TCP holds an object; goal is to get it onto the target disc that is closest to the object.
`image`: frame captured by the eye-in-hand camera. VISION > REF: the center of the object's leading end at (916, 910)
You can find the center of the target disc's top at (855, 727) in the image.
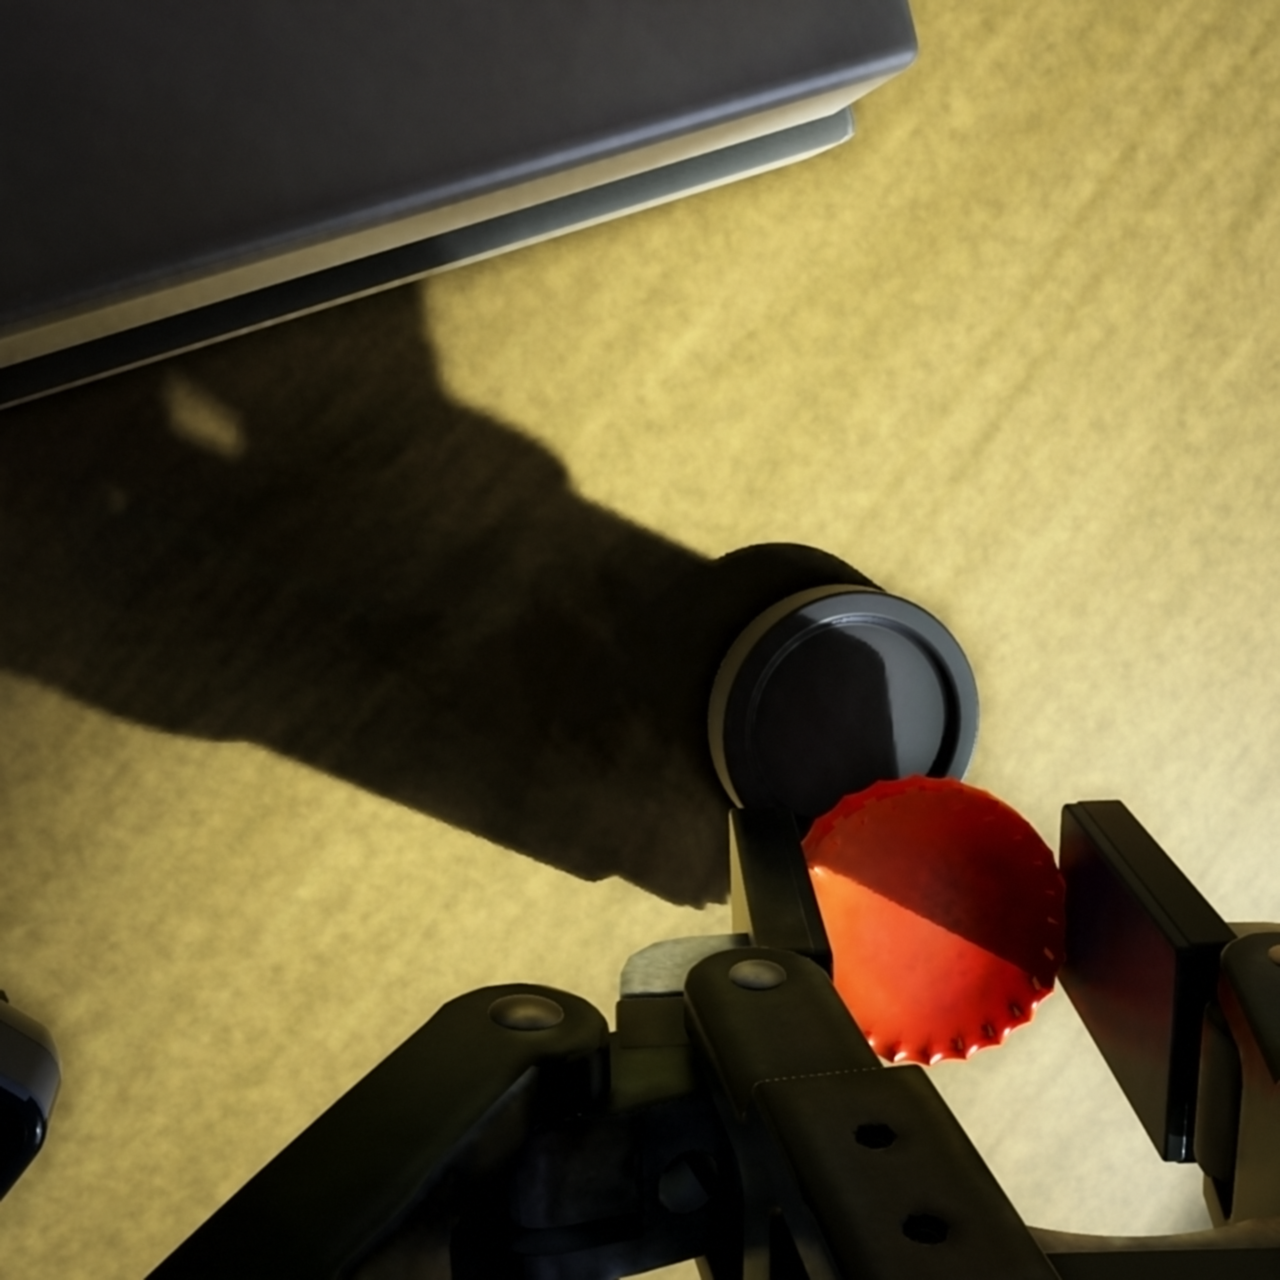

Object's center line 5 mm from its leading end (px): (925, 924)
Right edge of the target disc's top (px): (982, 720)
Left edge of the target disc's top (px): (722, 735)
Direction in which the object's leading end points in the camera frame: [-0.02, -0.13, 0.99]
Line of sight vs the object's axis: 21 degrees
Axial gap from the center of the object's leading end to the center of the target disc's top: 8.5 mm
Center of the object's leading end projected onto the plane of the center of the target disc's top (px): (886, 887)
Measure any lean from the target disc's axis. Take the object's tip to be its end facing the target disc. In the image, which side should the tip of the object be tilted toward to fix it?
Left
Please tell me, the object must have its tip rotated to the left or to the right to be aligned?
To the left.
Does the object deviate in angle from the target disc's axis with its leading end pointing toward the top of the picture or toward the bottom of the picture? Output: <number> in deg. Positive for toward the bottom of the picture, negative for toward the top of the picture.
+2
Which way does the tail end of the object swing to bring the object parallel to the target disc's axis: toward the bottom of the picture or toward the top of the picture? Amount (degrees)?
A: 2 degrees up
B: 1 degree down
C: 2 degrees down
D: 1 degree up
C
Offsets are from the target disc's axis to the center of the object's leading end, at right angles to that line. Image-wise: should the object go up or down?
Up
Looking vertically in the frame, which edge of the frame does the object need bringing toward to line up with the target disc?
The top edge
